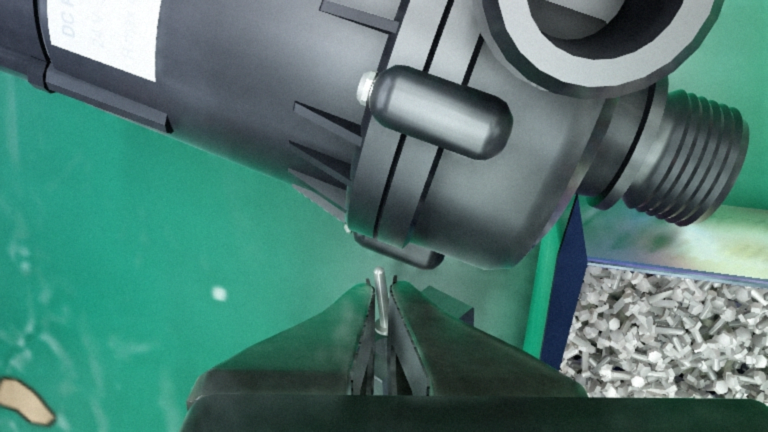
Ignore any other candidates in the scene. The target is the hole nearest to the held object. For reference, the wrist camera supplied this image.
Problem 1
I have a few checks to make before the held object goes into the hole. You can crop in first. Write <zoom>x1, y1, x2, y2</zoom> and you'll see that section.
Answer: <zoom>300, 210, 450, 360</zoom>
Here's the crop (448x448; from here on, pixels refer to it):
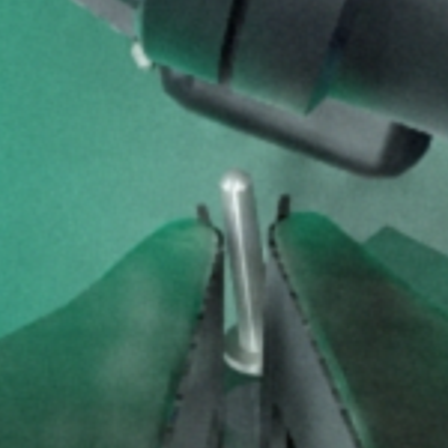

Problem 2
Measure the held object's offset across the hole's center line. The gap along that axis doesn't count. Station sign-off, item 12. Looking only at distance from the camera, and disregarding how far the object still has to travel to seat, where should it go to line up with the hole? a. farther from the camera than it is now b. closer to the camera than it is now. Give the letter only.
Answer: b

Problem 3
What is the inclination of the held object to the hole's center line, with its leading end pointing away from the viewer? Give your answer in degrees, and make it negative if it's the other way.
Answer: 1

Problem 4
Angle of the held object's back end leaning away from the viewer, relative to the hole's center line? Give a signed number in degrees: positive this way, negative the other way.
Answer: -1

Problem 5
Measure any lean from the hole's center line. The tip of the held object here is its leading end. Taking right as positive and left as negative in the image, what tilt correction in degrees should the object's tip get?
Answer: -3°
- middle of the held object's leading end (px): (260, 360)
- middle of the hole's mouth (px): (260, 408)
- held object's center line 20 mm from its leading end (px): (233, 168)
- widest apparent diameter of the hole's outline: 81 px
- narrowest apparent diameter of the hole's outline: 55 px
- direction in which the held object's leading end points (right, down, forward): [0.11, 0.84, 0.53]
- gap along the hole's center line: 4 mm
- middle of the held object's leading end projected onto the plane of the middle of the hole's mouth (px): (262, 394)
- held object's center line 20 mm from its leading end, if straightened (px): (249, 163)
